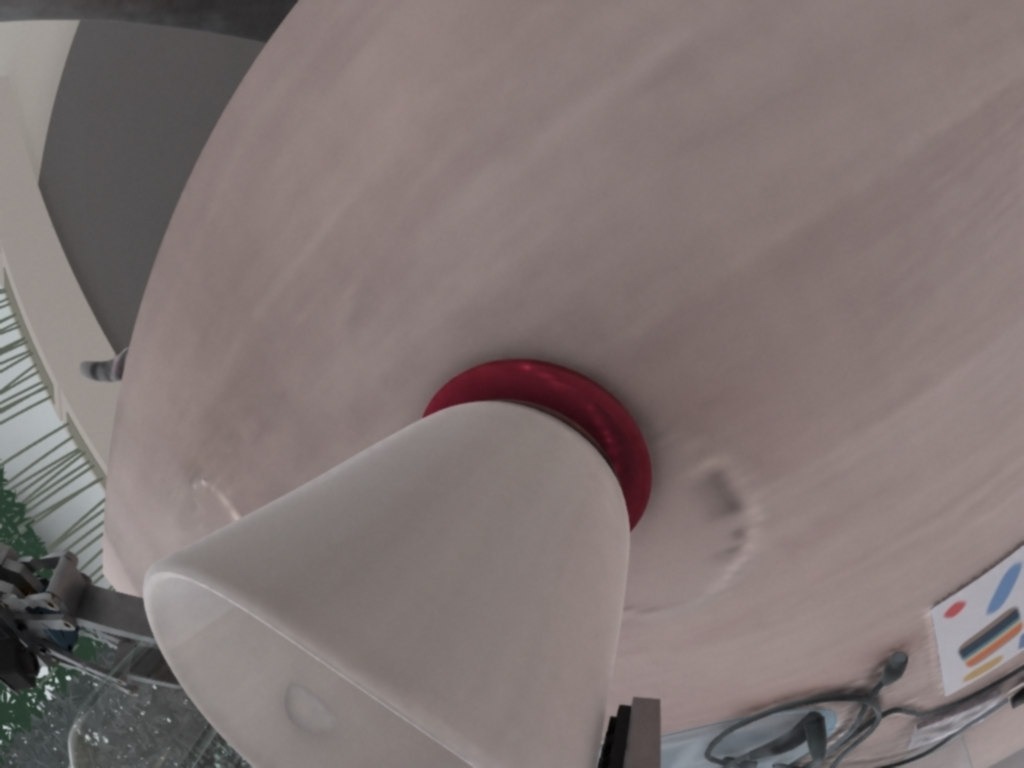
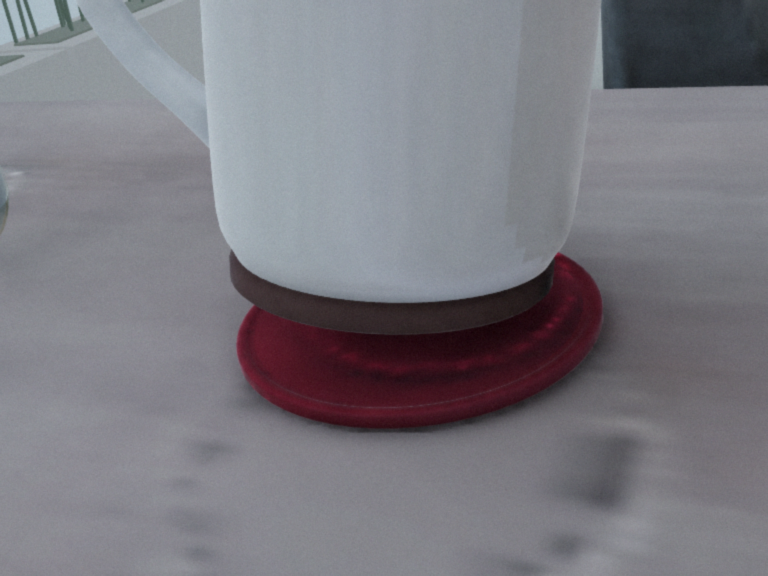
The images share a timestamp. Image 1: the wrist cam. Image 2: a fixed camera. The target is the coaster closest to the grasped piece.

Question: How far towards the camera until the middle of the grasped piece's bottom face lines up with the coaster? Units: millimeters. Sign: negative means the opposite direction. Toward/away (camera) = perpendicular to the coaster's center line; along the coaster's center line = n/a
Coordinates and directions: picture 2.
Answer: 0
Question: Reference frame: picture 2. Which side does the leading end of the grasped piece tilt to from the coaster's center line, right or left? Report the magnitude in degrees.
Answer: 9 degrees left
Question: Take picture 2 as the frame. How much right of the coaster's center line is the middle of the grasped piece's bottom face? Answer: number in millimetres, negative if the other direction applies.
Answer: -5
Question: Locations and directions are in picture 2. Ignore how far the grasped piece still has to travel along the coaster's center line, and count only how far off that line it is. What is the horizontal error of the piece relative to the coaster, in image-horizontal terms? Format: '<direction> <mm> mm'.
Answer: left 5 mm
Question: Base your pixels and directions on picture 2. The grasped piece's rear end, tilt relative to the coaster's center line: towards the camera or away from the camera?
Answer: Away
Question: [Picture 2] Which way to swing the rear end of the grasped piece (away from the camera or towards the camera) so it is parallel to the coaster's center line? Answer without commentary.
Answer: Towards
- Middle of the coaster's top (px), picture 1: [527, 477]
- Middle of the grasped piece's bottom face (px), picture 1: [514, 503]
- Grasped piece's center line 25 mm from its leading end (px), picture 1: [489, 541]
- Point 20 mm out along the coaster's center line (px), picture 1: [511, 512]
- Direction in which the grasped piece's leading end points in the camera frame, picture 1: [0.31, -0.23, 0.92]
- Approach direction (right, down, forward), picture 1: [0.29, -0.40, 0.87]
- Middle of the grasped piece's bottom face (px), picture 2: [391, 272]
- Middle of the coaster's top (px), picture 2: [416, 308]
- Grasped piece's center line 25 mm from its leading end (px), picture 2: [393, 168]
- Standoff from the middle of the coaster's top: 11 mm
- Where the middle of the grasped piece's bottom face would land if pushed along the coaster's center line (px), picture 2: [397, 311]
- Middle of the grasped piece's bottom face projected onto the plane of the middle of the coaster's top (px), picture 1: [522, 485]
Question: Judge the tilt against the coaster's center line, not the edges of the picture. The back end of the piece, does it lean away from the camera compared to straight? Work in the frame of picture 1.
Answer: No
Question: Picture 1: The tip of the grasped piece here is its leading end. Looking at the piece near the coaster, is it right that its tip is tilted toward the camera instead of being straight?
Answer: No
